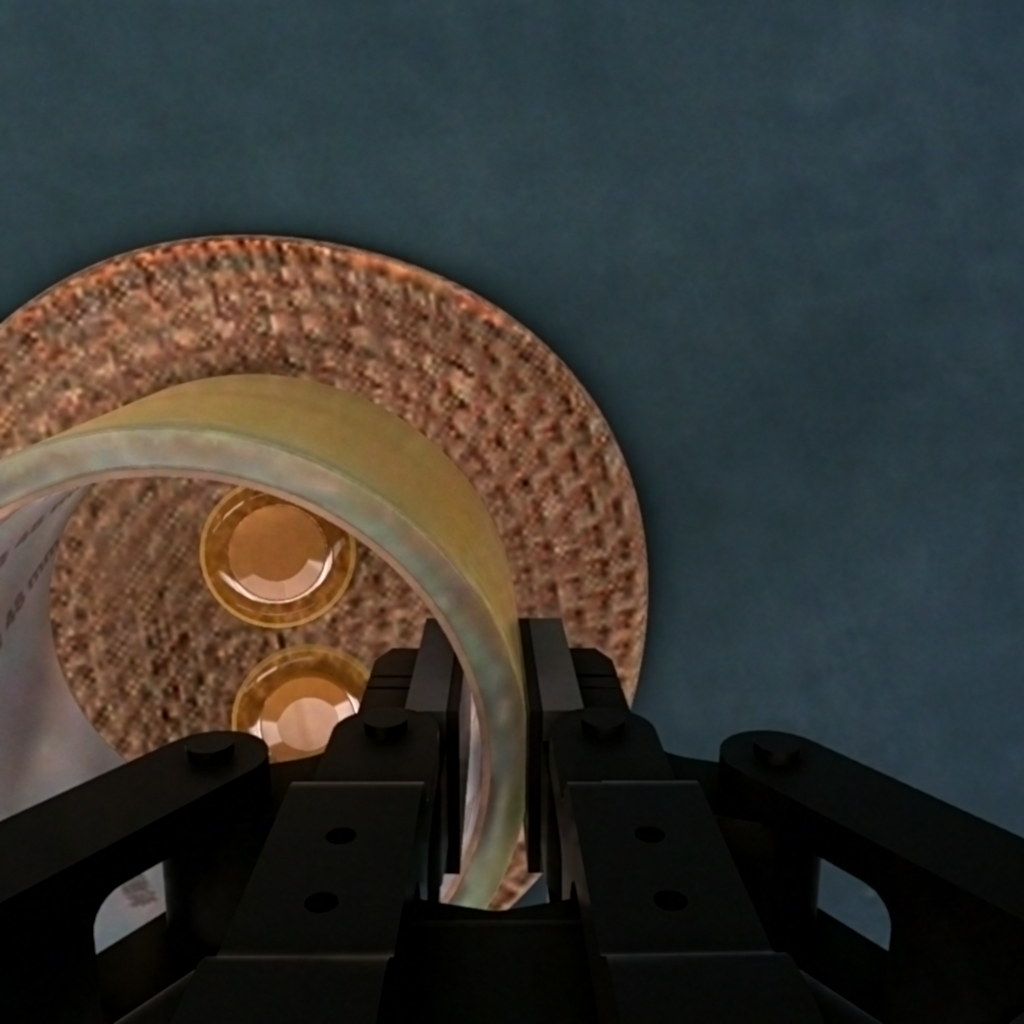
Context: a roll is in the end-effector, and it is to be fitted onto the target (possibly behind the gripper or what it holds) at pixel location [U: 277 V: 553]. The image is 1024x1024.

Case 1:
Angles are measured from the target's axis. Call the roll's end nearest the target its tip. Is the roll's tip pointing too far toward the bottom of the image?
No
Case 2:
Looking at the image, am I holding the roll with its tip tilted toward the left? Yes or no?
No
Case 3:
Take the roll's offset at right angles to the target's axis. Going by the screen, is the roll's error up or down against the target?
The error is down on the screen.
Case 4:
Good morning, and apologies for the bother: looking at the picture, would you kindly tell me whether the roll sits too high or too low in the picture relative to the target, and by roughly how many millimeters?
Too low, by 11.0 mm
